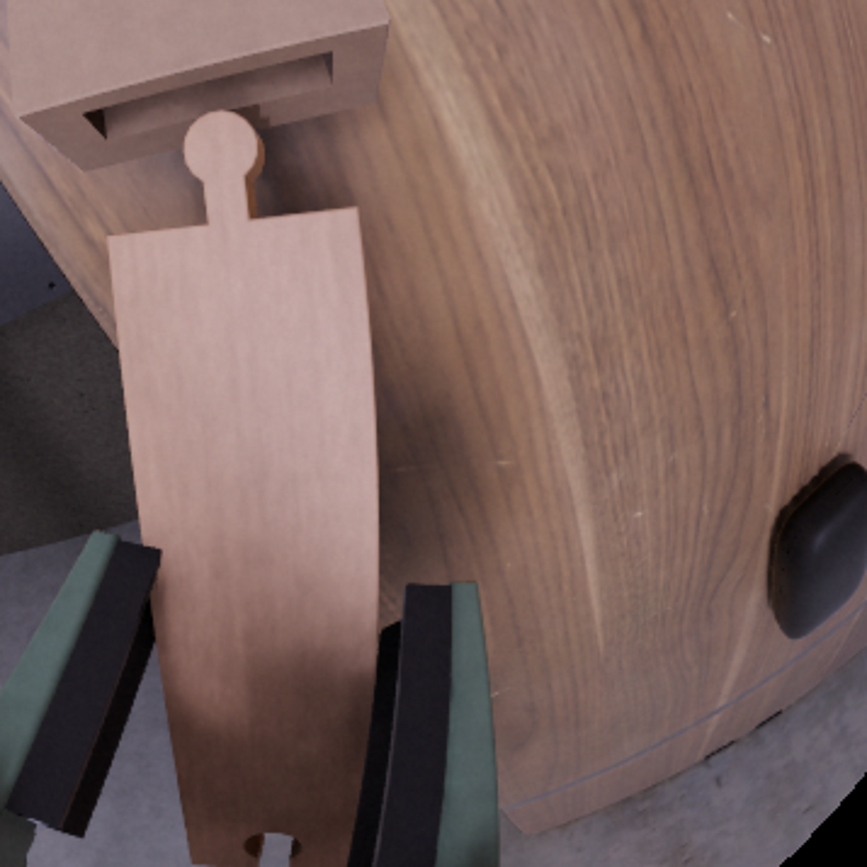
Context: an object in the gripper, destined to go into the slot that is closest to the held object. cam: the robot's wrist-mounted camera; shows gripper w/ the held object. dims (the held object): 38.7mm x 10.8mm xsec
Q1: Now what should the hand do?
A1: Swing the object's tail end 5° right and 12° towards the camera, pivoting on its leading end. Roll it 3° clockwise, as seen from its tail end. Shift the object 0.9 mm left and 1.3 mm away from the camera. Then guide it straight in.
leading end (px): (221,116)
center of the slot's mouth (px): (211,98)
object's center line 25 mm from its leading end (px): (239,273)
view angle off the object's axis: 78°
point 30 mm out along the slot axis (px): (248,276)
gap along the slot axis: 4.3 mm
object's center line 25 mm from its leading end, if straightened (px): (252,269)
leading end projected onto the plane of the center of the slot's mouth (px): (216,93)
